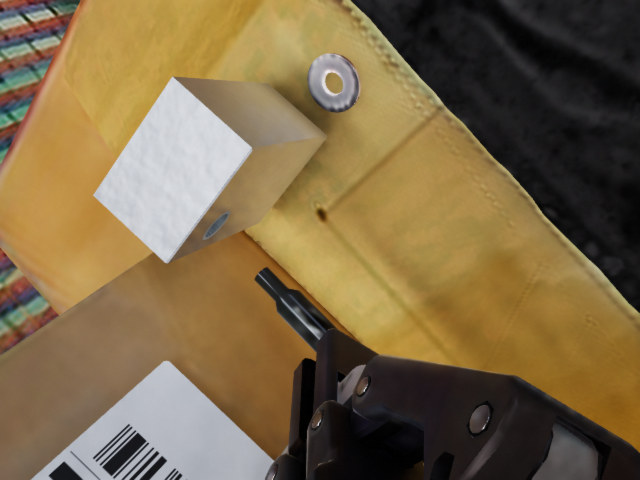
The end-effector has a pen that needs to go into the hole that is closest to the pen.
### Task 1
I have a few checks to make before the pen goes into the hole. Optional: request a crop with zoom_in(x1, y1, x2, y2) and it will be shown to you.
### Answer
zoom_in(140, 160, 330, 350)
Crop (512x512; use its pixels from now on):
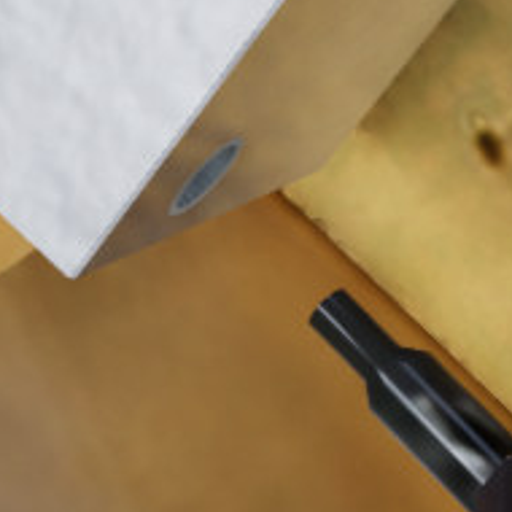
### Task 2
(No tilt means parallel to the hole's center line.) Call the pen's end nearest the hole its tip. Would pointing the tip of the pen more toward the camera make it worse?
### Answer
No
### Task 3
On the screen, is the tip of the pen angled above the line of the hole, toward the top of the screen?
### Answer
Yes
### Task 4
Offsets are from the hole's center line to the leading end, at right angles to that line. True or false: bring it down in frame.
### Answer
False
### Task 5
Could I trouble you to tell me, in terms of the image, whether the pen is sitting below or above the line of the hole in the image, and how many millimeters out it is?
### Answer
Below, 1.8 mm
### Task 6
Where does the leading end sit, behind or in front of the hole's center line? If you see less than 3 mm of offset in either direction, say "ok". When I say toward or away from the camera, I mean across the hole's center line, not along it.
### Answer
in front
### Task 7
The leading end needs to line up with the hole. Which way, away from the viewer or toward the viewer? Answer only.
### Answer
away
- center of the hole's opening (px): (206,176)
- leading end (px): (326,306)
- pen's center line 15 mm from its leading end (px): (411,393)
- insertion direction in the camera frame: [-0.74, -0.67, 0.10]
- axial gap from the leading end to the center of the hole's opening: 23.3 mm
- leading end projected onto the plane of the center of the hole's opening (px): (186,178)
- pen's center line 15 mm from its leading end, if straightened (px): (418,391)
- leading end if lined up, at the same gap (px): (342,301)
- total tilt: 10 degrees
